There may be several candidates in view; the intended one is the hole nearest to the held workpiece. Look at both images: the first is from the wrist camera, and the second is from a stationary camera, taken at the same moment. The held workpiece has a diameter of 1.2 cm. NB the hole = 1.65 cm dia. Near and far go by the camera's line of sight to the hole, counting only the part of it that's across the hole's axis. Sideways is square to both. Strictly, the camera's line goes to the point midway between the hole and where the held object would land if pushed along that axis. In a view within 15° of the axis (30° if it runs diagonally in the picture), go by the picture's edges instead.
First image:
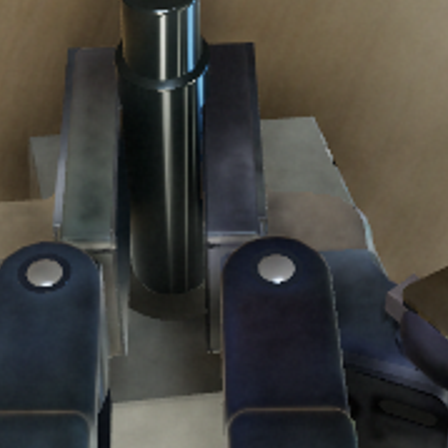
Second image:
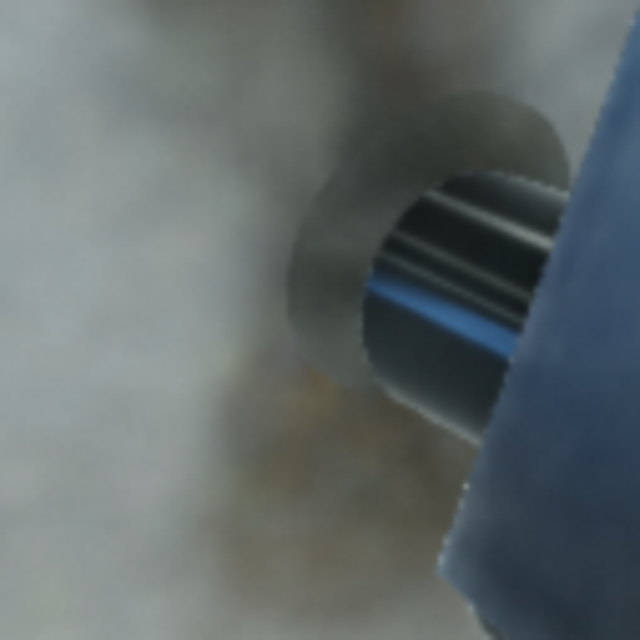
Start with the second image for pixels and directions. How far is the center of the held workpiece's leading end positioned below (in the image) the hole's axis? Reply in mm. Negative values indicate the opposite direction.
0.6

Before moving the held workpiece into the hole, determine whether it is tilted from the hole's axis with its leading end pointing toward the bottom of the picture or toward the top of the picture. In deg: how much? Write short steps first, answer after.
Leading end at (455, 292)
10 mm back along its center line: (592, 353)
If it were straight, that would be at (562, 399)
The difference has a component of 54.0 px toward the top of the picture
At about 23.31 px/mm, that's 54.0 / 23.31 = 2.3 mm
Its tail end leans asin(2.3 / 10) = 13° that way, so its leading end points toward the bottom of the picture
So: Down, 13 degrees
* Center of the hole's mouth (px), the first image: (168, 281)
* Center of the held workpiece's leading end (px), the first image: (172, 262)
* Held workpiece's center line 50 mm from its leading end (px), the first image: (160, 23)
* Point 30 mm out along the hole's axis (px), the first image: (178, 118)
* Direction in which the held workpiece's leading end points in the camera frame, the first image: [0.04, 0.68, 0.73]
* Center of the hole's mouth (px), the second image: (431, 252)
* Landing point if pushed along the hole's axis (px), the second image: (422, 260)
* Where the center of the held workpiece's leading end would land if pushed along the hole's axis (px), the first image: (171, 279)

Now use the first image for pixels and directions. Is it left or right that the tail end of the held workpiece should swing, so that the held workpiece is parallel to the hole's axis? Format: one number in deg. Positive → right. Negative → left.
4

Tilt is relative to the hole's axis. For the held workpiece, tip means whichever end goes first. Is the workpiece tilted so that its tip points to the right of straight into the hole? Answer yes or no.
yes
